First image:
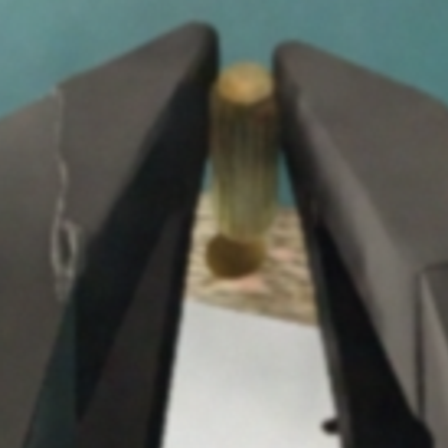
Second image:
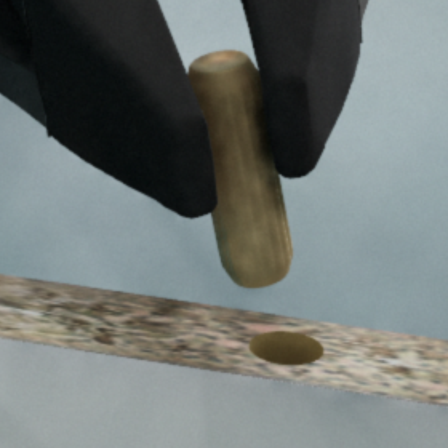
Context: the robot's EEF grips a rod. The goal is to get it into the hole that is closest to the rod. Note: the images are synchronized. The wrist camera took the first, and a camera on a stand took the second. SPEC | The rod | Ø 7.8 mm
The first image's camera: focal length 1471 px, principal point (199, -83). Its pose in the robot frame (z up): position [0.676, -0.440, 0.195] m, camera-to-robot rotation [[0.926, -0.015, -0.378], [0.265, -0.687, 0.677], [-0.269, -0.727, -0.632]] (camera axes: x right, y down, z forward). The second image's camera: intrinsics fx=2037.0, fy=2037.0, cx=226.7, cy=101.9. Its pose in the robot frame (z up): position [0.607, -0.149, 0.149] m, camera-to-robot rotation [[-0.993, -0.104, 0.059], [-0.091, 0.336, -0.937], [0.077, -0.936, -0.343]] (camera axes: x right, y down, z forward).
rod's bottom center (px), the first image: (244, 222)
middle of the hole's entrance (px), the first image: (235, 252)
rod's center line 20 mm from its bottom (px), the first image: (245, 110)
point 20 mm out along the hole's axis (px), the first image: (191, 149)
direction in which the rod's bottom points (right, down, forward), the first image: [0.01, 0.74, 0.67]
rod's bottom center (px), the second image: (261, 275)
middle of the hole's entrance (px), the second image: (286, 348)
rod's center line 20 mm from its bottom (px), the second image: (227, 103)
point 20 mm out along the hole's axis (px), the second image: (303, 175)
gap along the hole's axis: 8 mm
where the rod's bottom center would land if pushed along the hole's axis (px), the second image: (255, 341)
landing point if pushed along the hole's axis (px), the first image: (260, 260)
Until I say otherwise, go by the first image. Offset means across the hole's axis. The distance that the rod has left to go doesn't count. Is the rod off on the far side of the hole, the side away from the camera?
No
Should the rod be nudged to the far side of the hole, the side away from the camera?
Yes
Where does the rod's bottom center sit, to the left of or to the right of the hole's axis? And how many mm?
right, 2 mm
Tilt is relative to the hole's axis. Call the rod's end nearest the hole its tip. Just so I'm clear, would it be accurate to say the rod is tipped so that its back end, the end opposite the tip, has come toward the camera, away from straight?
Yes
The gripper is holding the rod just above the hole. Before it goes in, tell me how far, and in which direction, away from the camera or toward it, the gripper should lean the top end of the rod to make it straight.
6 degrees, away from the camera
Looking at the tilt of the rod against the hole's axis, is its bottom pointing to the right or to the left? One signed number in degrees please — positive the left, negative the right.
14
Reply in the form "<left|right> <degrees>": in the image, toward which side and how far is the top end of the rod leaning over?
right 14
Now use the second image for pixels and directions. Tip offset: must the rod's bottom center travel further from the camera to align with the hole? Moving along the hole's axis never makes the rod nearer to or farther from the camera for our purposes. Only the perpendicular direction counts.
no
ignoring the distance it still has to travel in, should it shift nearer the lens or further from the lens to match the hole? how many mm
nearer the lens, 1 mm
